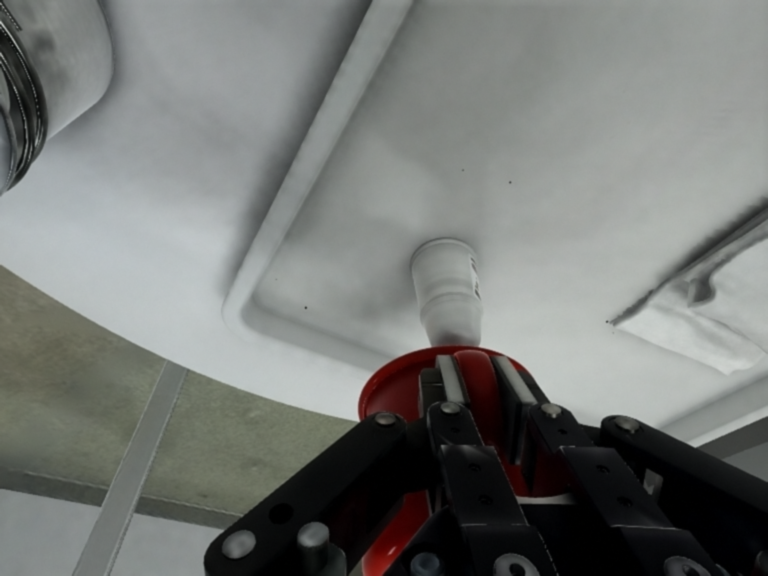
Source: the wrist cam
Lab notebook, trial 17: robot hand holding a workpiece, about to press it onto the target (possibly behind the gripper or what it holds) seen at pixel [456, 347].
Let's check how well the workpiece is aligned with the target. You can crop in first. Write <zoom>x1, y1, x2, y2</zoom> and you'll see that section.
<zoom>320, 230, 620, 530</zoom>
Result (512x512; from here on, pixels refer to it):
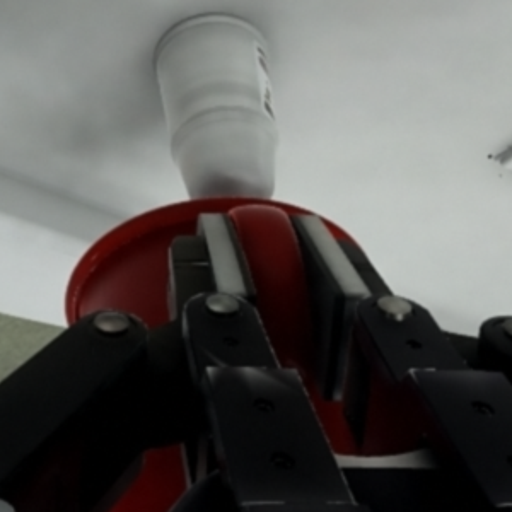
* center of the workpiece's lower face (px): x=217, y=300
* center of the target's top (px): x=233, y=201
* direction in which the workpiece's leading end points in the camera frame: [0.01, -0.60, 0.80]
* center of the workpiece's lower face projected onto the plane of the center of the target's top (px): x=207, y=214
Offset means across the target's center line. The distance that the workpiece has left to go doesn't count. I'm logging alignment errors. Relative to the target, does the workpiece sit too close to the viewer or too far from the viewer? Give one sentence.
It sits too far from the viewer.
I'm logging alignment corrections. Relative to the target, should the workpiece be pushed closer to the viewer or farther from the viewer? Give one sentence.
It should be pushed closer to the viewer.
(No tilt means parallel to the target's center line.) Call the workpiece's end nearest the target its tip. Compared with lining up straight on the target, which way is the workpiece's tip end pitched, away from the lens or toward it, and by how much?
Away from the lens, 7°
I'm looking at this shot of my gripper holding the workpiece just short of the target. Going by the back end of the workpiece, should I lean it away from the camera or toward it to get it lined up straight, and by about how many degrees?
Away from the camera, 7°
